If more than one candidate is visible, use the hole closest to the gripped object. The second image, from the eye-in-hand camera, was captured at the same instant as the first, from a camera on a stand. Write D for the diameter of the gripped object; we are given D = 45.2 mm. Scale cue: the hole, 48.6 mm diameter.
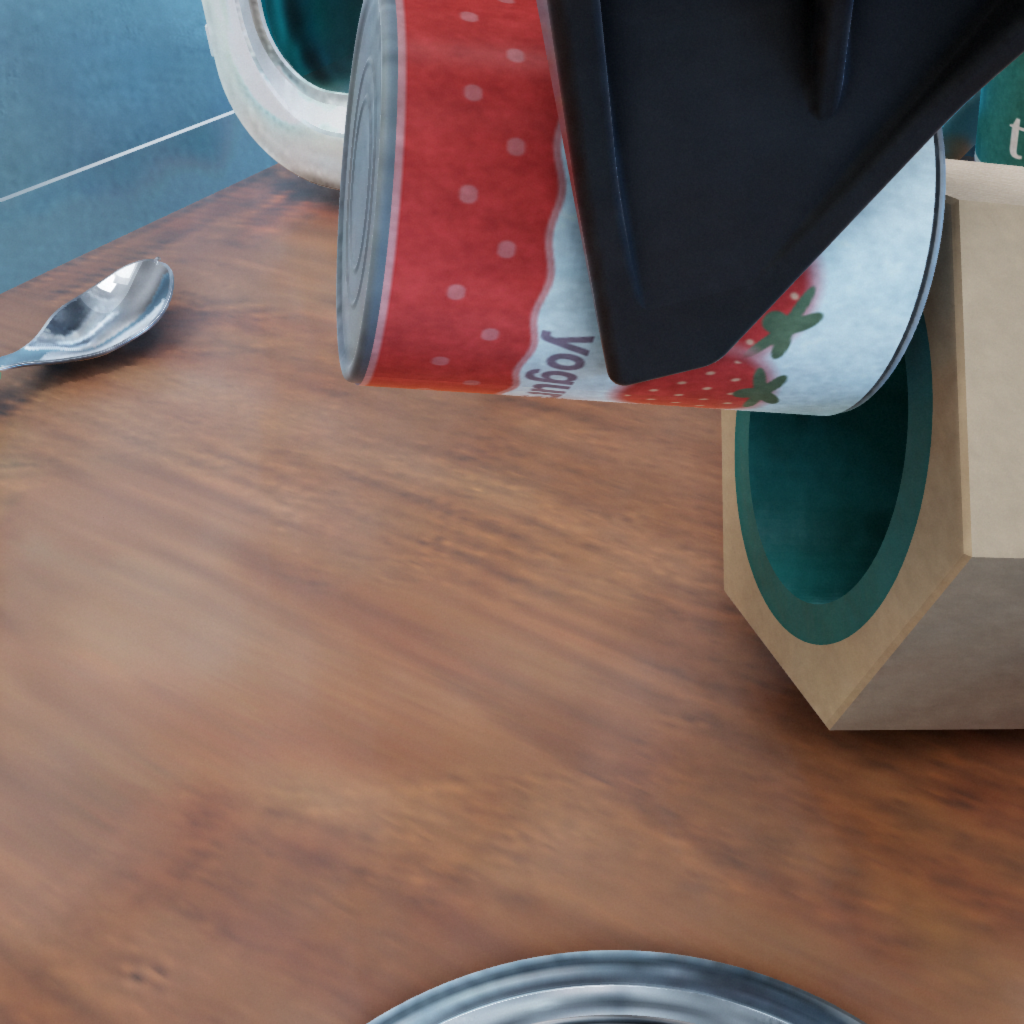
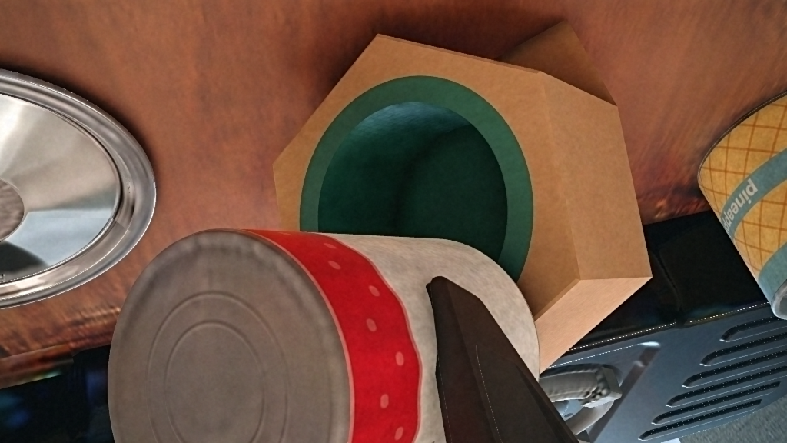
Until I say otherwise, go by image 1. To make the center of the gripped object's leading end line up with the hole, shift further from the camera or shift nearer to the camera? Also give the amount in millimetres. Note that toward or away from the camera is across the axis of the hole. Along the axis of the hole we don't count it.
further, 16.5 mm
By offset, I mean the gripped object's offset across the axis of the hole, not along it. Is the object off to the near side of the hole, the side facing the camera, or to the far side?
near
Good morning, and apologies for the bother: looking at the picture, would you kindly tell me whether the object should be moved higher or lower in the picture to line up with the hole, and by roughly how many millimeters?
Lower, by 25.7 mm
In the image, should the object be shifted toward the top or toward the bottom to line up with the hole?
Toward the bottom
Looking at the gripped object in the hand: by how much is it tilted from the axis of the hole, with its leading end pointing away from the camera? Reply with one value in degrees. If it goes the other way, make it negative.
0
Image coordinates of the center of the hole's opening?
(818, 430)
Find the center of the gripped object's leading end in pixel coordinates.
(850, 234)
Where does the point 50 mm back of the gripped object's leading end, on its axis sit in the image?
(453, 194)
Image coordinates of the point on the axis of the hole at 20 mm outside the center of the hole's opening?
(683, 423)
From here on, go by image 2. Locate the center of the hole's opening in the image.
(405, 214)
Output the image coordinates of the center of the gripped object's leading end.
(436, 352)
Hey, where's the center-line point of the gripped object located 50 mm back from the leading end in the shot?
(266, 383)
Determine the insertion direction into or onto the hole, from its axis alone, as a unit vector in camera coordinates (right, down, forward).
[0.56, 0.04, 0.83]
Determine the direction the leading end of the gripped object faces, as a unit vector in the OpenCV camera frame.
[0.55, 0.04, 0.83]
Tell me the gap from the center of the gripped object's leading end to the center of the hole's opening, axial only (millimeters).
6.3 mm
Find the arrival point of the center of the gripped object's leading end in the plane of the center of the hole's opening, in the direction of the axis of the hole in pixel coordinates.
(452, 349)
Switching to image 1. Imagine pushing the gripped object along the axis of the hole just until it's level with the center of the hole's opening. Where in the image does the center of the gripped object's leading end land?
(896, 238)
